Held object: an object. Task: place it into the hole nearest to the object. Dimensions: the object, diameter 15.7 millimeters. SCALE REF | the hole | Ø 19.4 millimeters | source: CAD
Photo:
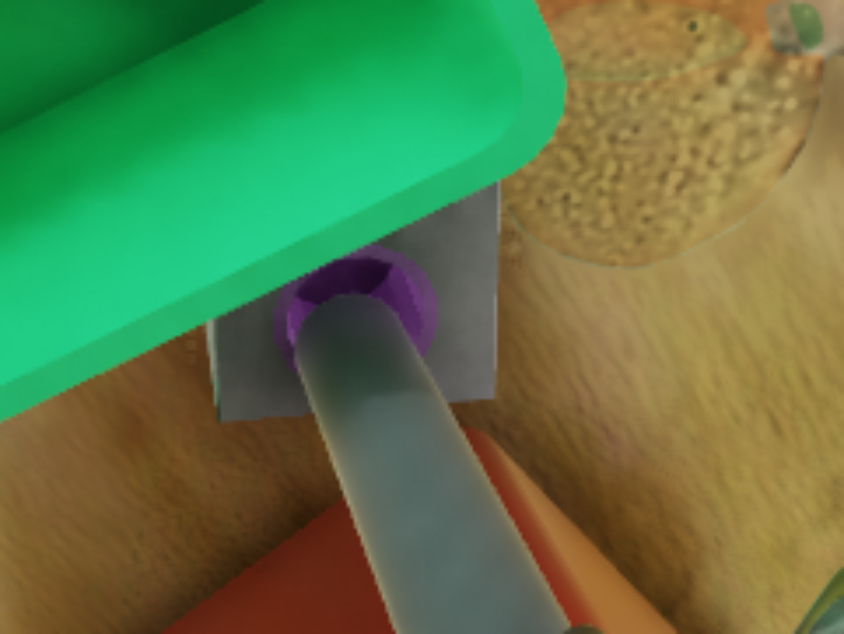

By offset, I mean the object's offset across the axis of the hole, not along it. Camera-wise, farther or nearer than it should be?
Farther

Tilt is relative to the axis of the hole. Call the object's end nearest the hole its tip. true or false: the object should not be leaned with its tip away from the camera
true

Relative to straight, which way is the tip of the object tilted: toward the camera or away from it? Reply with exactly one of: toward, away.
away

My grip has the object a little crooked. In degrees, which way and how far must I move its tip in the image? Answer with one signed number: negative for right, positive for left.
-4°

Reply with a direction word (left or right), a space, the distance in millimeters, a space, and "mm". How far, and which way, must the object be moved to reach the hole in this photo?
right 2.0 mm

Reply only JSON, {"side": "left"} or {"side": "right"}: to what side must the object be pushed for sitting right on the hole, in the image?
{"side": "right"}
